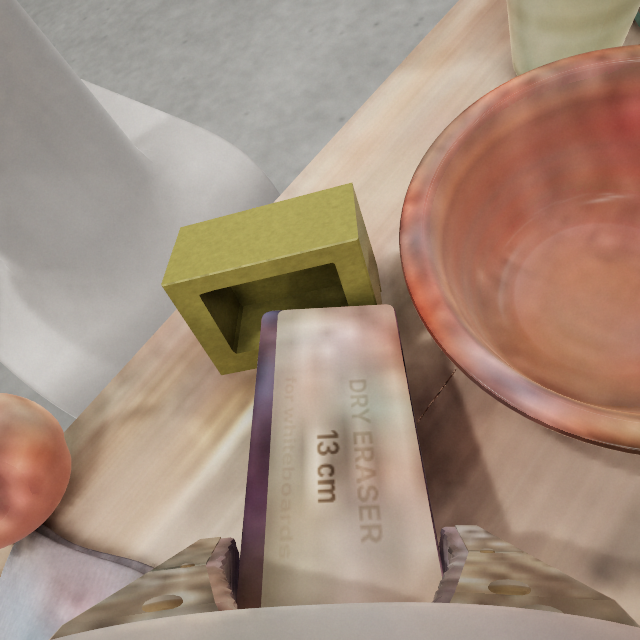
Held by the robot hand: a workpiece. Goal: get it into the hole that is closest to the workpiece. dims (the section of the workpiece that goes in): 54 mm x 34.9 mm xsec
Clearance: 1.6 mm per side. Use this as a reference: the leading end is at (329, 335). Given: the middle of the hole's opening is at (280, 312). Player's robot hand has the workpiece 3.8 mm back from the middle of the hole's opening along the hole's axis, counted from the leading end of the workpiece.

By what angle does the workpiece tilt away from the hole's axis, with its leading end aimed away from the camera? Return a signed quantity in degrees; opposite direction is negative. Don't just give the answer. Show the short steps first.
If it were straight, the workpiece would be seen about 46° from end-on
It's seen about 47° from end-on
Its tail end leans 47 - 46 = 1° farther from the camera, so its leading end points closer to the camera
Answer: -1
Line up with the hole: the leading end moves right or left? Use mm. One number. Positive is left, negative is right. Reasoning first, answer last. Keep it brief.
Leading end at (329, 335), hole at (280, 312)
Gap along the axis ≈ 3.8 mm
Pushed straight in, it lands at (329, 328)
Its miss has a component of 49.7 px right
Scale that way ≈ 2.35 px/mm
Offset = 49.7 / 2.35 = 21.1 mm
Answer: 21.1
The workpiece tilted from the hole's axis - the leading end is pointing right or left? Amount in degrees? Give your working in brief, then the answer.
Leading end at (329, 335)
50 mm back along its center line: (334, 437)
If it were straight, that would be at (333, 435)
The difference has a component of 1.2 px right
At about 2.8 px/mm, that's 1.2 / 2.8 = 0.4 mm
Its tail end leans asin(0.4 / 50) = 0° that way
Answer: 0°
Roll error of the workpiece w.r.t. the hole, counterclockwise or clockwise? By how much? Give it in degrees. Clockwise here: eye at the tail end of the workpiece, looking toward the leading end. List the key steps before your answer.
Across its leading end, its midline runs from (269, 338) to (390, 331)
Matched to the hole, that would run from (272, 347) to (389, 322)
So it's rolled about 13° clockwise
Answer: clockwise, 13°
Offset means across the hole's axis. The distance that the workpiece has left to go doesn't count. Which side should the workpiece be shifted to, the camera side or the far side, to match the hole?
The camera side, 9.4 mm.
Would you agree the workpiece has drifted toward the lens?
No
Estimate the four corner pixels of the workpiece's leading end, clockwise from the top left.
(263, 309), (392, 302), (389, 358), (274, 364)
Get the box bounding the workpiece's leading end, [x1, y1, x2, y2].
[263, 302, 392, 364]
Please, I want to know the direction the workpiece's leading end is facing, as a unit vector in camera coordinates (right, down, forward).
[-0.02, -0.71, 0.71]
